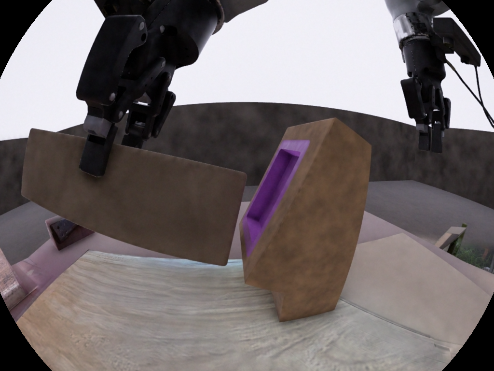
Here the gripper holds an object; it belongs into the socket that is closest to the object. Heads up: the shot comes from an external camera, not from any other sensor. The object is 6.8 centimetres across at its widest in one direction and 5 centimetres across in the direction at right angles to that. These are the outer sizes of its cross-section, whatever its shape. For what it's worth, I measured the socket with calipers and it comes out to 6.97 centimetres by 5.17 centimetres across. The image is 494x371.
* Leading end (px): [233, 215]
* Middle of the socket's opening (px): [268, 190]
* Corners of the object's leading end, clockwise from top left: [238, 174], [248, 174], [227, 267], [223, 243]
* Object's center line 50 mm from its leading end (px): [171, 202]
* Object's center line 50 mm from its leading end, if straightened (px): [175, 190]
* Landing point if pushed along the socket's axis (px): [251, 223]

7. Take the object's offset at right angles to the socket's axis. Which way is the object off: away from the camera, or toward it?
away

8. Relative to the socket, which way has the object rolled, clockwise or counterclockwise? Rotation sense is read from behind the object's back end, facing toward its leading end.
Counterclockwise

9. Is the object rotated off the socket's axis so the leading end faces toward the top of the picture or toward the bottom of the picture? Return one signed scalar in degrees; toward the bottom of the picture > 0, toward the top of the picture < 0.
-11

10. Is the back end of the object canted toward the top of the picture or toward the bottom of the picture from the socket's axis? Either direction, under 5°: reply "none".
Down
